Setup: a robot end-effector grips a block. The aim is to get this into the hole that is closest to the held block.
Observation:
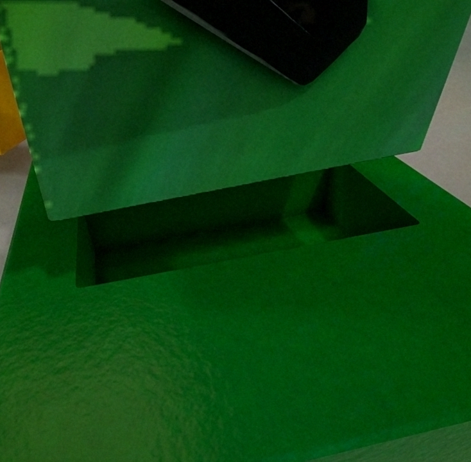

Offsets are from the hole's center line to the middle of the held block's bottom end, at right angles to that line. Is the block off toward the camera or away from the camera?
toward the camera
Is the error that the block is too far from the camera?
No
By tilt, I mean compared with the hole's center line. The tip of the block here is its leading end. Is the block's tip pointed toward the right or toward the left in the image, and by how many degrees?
Toward the left, 3°
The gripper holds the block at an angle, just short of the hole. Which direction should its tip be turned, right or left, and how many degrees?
Right, 3 degrees
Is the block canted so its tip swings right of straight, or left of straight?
Left
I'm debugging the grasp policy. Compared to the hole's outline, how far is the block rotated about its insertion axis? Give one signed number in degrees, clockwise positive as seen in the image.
-7°
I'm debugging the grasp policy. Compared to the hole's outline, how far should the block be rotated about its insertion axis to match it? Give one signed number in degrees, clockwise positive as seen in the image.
7°
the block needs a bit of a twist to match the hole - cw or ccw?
cw
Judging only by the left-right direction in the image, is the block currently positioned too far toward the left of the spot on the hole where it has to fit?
Yes
